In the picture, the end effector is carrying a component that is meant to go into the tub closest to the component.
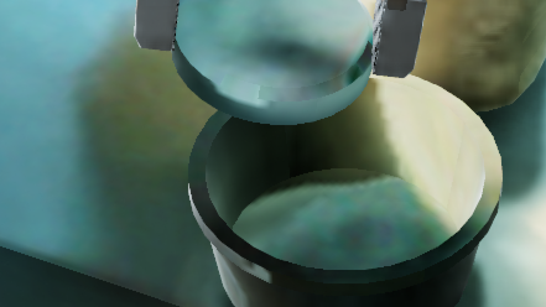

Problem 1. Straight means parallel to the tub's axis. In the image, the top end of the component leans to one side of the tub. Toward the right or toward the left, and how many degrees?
Toward the right, 7°
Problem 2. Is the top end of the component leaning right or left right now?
Right
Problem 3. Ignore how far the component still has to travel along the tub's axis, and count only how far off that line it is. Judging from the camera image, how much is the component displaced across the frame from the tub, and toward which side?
16.2 mm toward the left
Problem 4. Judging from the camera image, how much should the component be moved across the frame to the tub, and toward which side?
16.2 mm toward the right
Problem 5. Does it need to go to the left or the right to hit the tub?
right
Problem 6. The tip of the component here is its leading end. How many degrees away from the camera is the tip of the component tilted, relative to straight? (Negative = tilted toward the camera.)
3°
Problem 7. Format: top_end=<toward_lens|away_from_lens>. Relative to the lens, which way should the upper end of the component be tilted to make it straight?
top_end=away_from_lens
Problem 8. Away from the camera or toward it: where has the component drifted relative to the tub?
Away from it
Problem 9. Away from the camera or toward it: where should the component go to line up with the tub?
Toward it
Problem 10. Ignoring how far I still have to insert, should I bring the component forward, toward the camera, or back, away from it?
I should bring it forward.
